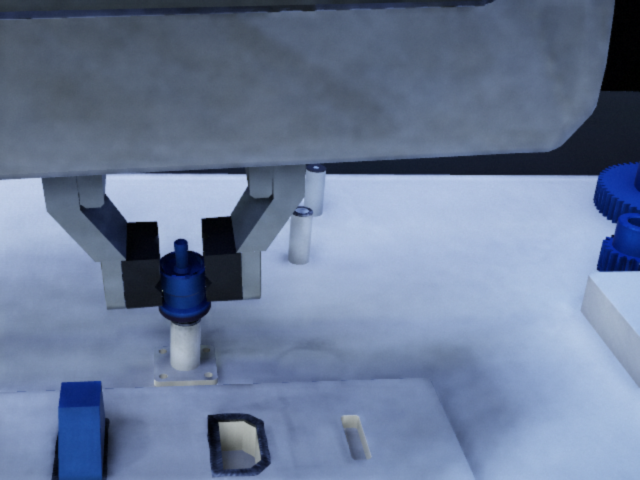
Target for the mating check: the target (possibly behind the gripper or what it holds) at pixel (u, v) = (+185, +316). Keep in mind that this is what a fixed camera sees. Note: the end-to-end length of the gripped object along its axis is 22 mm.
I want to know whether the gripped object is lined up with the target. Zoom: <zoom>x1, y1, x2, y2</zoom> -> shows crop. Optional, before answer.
<zoom>110, 180, 270, 340</zoom>
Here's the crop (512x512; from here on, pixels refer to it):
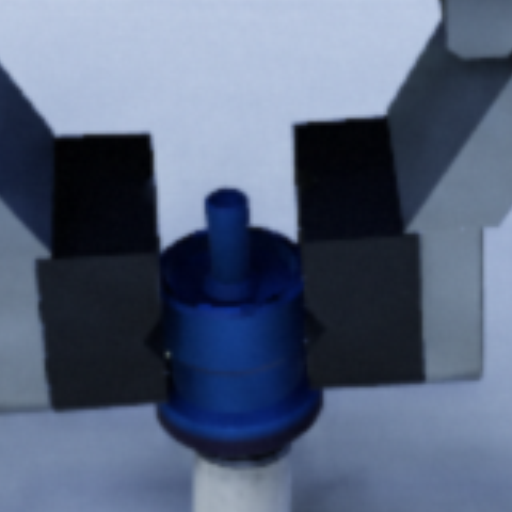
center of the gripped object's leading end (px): [239, 406]
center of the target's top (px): [242, 437]
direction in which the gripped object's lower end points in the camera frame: [-0.03, 0.82, 0.57]
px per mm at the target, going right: 11.7
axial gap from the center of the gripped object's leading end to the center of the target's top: 3.3 mm
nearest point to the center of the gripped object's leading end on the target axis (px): [242, 404]
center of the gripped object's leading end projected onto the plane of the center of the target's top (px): [239, 439]
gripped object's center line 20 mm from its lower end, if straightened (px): [242, 199]
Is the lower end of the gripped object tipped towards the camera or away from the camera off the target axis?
away
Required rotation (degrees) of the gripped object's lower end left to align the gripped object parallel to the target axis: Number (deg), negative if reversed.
3
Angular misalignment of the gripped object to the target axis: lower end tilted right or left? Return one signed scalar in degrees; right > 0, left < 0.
3
